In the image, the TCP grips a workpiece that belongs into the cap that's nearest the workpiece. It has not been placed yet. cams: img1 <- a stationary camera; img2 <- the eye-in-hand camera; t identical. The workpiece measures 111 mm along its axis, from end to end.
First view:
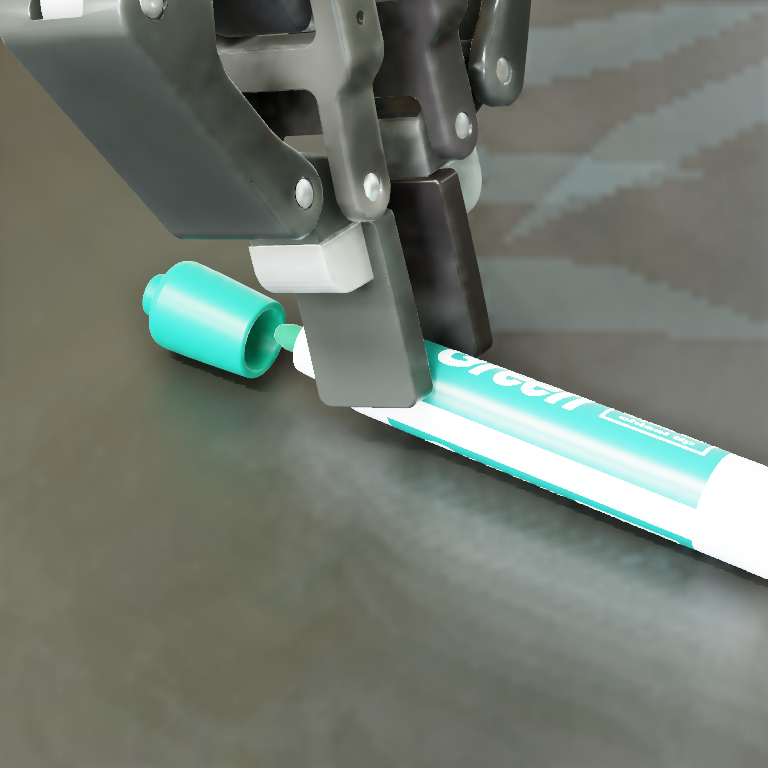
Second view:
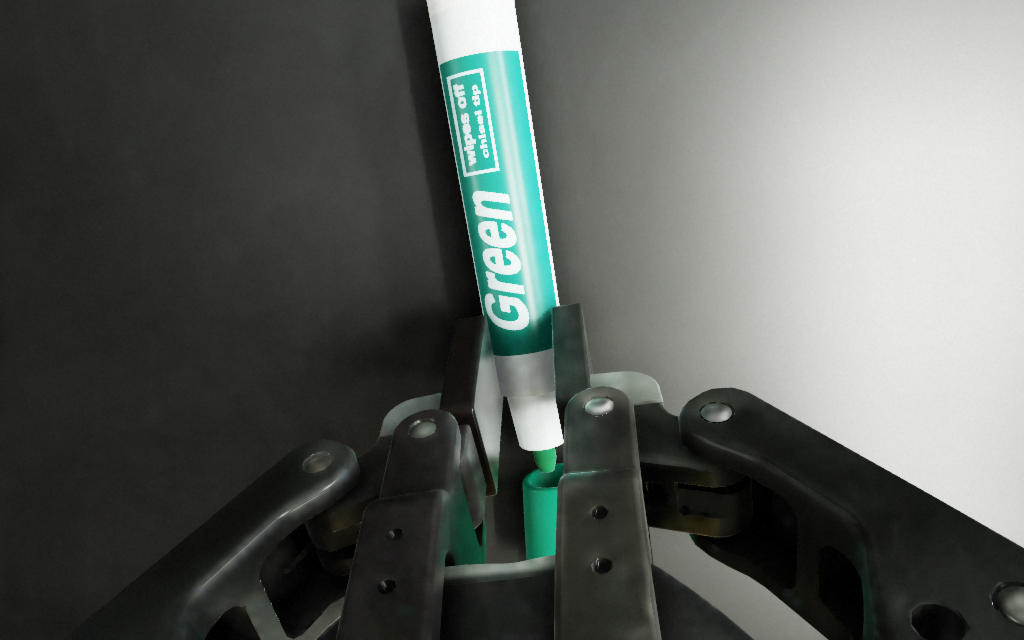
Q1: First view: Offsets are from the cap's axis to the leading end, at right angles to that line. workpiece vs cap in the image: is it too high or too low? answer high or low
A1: high
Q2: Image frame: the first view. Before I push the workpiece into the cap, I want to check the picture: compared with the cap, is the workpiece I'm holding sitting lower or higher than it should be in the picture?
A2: higher
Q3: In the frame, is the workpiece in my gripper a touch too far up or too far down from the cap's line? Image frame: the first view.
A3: up
